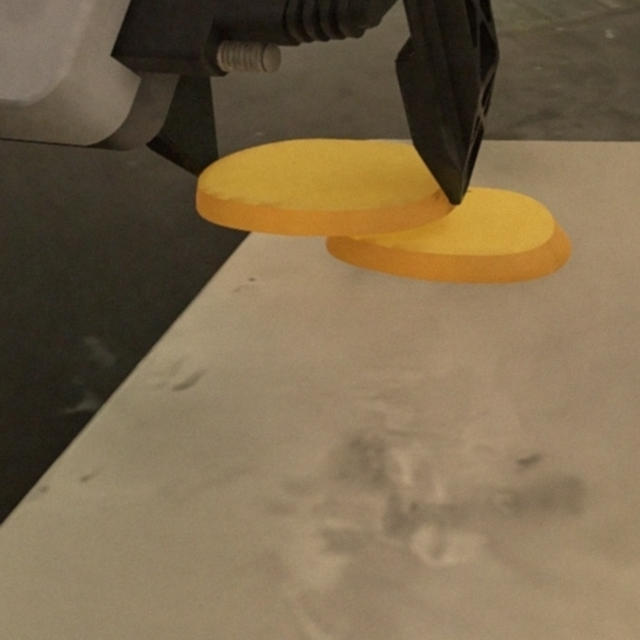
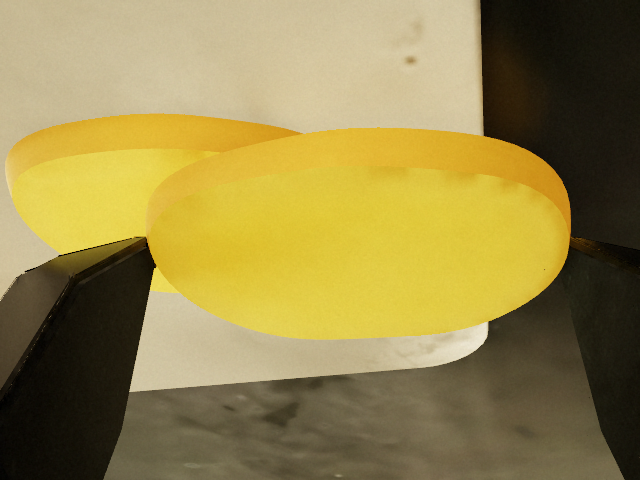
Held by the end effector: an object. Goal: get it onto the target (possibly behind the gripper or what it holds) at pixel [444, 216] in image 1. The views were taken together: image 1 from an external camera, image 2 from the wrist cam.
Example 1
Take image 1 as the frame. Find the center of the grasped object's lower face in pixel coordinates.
(330, 193)
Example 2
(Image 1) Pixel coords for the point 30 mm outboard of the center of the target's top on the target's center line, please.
(439, 107)
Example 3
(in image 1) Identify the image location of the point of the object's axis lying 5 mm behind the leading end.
(329, 176)
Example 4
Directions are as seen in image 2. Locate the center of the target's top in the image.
(191, 231)
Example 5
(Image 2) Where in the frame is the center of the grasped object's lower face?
(356, 240)
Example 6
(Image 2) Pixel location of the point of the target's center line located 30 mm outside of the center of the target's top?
(164, 382)
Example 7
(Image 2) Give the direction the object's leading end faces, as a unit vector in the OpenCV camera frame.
[0.00, -0.78, 0.62]
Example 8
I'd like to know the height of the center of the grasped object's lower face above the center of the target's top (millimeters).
5.2
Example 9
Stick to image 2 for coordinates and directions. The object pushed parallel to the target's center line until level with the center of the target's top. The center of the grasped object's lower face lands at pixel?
(356, 217)
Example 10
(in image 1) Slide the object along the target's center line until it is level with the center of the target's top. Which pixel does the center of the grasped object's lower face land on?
(332, 211)
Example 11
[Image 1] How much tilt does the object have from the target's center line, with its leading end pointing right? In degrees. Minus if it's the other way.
+1.3
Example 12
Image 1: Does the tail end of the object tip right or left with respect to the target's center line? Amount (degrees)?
1.3° left
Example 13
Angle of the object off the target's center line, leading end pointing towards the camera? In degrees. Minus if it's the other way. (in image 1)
-1.1
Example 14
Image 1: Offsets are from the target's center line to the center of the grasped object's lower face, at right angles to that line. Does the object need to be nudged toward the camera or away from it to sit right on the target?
Toward it
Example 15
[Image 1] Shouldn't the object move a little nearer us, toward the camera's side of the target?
Yes
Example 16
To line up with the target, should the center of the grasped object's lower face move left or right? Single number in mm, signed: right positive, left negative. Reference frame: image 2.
-29.8
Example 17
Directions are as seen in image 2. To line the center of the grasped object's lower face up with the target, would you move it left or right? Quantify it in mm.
29.8 mm left
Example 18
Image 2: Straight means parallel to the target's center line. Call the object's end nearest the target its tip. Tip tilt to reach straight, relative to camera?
1.6° toward the camera.
